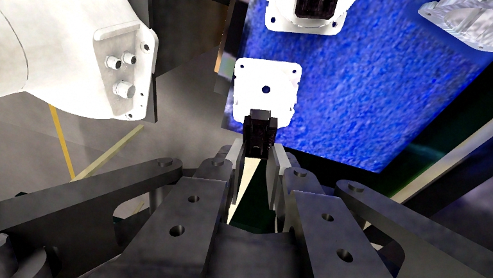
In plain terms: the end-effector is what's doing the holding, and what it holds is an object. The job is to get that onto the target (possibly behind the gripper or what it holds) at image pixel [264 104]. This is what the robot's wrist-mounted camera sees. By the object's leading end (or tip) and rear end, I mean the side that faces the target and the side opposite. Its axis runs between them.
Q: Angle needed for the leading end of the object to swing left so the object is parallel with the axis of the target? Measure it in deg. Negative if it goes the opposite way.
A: 2
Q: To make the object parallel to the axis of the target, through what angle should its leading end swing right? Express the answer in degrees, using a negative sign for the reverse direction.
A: -2
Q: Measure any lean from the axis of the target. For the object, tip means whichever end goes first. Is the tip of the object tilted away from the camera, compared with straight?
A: No
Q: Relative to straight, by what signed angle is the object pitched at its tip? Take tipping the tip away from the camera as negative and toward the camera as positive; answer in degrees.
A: +16°
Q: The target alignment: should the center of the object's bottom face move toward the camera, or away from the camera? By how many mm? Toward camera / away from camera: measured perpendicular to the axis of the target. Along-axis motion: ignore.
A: 8.6 mm toward
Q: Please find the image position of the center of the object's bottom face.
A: [259, 131]
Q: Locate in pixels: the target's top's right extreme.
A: [296, 105]
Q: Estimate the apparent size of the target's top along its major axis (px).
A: 65
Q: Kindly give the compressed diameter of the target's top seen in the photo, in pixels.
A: 61
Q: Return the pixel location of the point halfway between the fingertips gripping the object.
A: [256, 160]
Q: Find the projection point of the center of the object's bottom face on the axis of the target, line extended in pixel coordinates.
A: [263, 118]
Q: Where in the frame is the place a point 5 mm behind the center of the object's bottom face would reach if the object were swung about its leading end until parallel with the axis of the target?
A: [259, 136]
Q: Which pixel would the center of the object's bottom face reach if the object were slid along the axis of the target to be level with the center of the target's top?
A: [260, 116]
